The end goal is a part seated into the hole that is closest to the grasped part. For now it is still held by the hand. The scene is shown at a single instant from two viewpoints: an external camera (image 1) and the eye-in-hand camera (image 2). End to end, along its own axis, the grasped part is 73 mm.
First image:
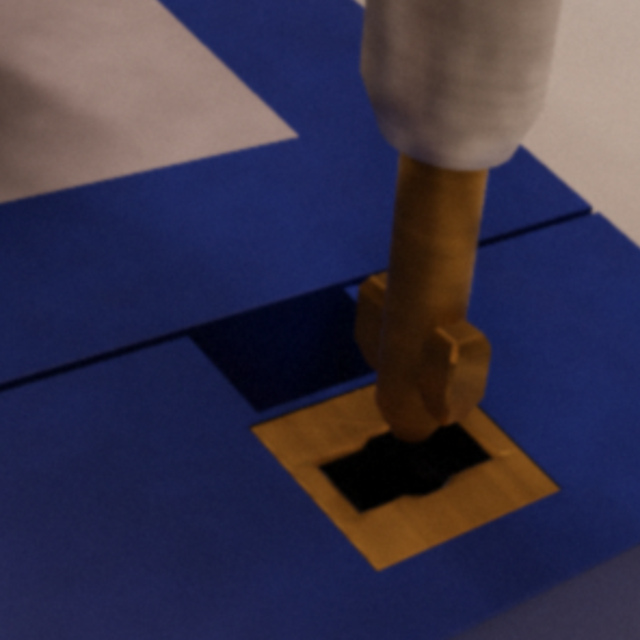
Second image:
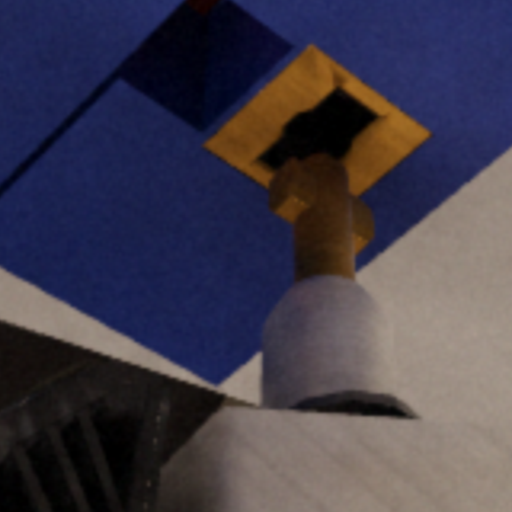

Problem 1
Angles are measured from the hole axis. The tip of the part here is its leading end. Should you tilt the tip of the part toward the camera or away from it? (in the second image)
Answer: toward
